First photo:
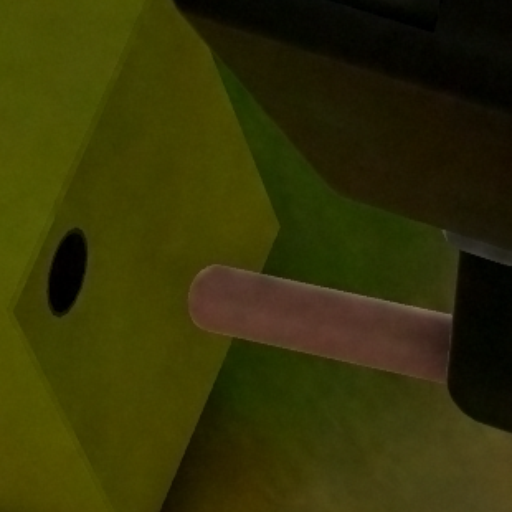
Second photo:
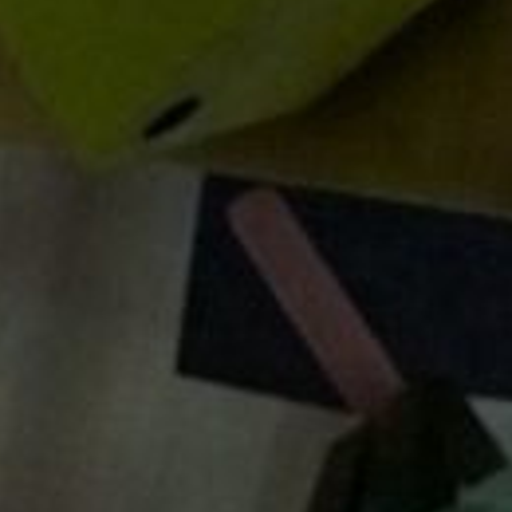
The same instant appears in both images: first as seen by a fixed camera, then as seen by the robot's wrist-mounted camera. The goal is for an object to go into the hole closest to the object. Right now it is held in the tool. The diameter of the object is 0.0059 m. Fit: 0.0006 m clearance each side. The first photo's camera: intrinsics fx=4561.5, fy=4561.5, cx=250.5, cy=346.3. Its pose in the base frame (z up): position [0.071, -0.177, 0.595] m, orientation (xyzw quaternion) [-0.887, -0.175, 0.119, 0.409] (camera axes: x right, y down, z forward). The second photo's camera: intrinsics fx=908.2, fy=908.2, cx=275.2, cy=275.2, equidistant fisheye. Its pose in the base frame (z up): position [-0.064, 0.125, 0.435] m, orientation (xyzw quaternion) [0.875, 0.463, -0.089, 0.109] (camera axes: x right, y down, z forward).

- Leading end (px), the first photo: (194, 293)
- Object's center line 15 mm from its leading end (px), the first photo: (350, 327)
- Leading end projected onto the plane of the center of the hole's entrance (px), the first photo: (77, 266)
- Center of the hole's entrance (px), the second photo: (171, 118)
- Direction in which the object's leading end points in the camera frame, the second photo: [-0.55, -0.83, 0.07]
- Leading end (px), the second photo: (245, 196)
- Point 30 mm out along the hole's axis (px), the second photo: (326, 350)
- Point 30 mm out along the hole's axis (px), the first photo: (377, 344)
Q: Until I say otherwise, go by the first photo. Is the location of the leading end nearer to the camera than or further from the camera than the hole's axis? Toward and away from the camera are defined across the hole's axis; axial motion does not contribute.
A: Further
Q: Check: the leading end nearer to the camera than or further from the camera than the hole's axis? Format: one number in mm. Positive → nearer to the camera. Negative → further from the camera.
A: -1.8
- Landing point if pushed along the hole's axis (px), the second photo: (186, 108)
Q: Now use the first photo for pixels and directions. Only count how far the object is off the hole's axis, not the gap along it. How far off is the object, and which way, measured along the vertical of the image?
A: 0.7 mm toward the top
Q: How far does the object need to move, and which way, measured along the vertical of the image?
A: 0.7 mm toward the bottom
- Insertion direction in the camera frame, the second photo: [-0.56, -0.83, 0.05]
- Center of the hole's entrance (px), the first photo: (67, 272)
